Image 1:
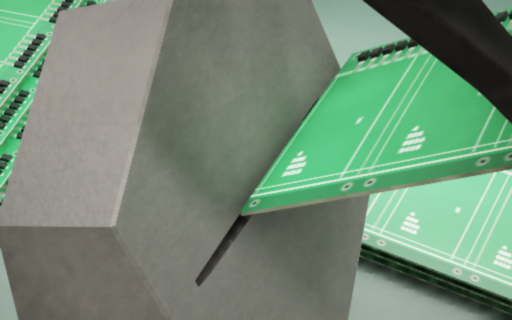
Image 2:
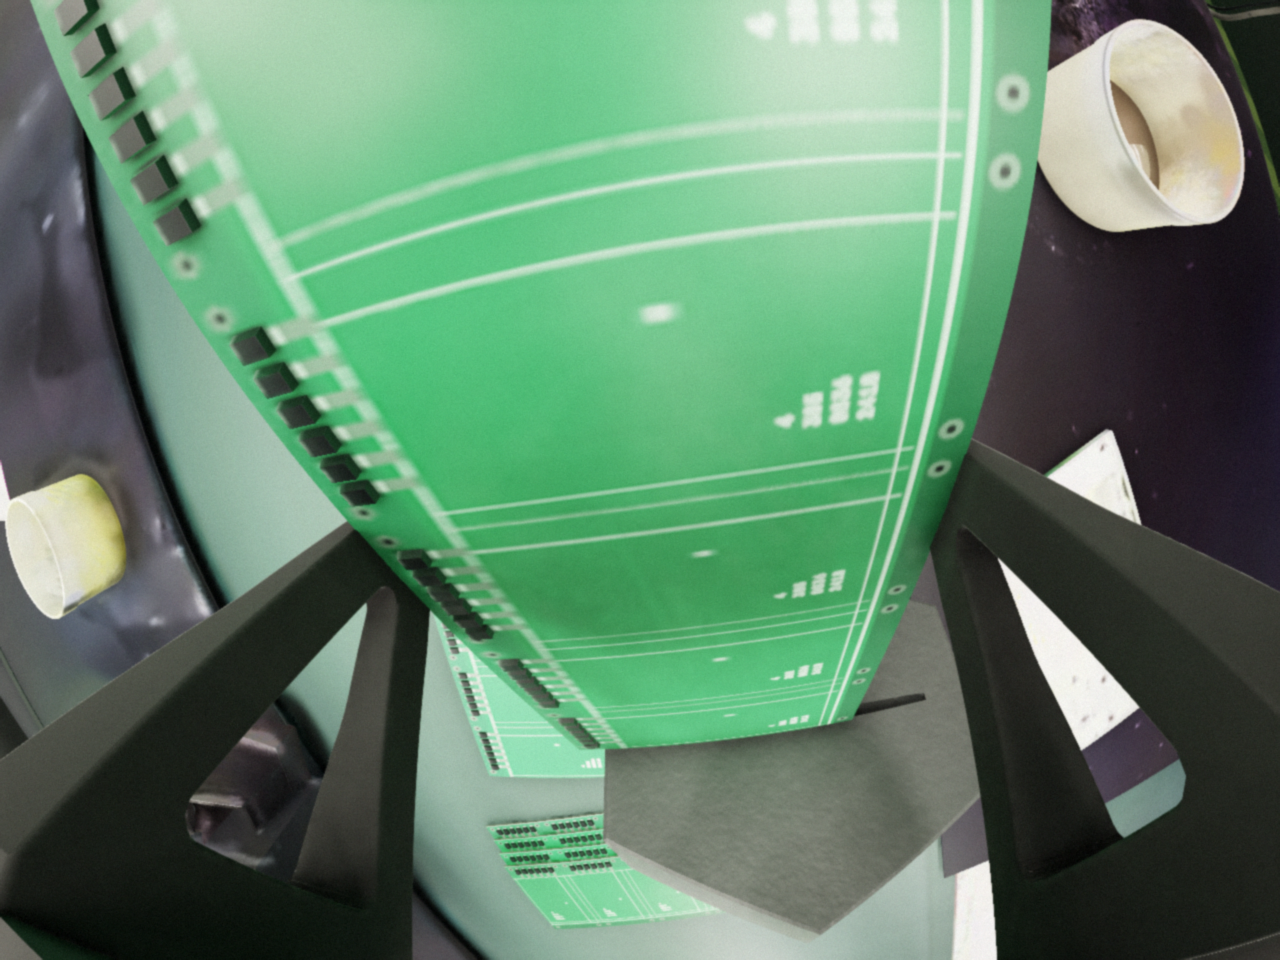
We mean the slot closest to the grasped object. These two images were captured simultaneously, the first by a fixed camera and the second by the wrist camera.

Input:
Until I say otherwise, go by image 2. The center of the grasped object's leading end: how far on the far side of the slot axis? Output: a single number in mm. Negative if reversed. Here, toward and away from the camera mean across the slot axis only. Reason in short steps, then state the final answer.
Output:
Image 2: leading end at [714, 738], slot at [791, 719]
Image 1: leading end at [301, 127], slot at [268, 184]
Let g be the gap along the axis, d the offset away from image 2's camera, and s the offset to the right in image 2
s ≈ -22.5 mm
In image 2 it looks -7.3 mm out along the axis: 0.42 g + 0.9 d + 0.14 s = -7.3
In image 1 it looks 10.3 mm out along the axis: 0.81 g + 0.32 d - 0.49 s = 10.3
Solving: g = 1.1 mm, d = -5.1 mm
So: -5.1
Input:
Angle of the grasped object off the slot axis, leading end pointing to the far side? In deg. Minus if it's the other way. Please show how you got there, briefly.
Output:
Leading end at [714, 738]
50 mm back along its center line: [699, 681]
If it were straight, that would be at [699, 650]
The difference has a component of 30.2 px to the near side
At about 3.95 px/mm, that's 30.2 / 3.95 = 7.6 mm
Its back end leans asin(7.6 / 50) = 9° that way, so its leading end points to the far side
So: 9
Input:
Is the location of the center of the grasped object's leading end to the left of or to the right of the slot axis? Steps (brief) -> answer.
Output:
Leading end at [714, 738], slot at [791, 719]
Gap along the axis ≈ 1.2 mm
Pushed straight in, it lands at [714, 739]
Its miss has a component of 77.2 px left
Scale that way ≈ 3.43 px/mm
Offset = 77.2 / 3.43 = 22.5 mm
So: Left
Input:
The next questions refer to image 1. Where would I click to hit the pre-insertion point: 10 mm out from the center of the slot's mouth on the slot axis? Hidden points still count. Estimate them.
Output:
[297, 183]
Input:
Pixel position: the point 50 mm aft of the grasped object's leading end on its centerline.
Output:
[445, 92]
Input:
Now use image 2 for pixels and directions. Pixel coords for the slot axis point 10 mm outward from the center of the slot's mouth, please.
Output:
[792, 705]
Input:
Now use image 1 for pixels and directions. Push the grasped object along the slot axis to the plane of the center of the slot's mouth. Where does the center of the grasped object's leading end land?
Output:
[298, 127]
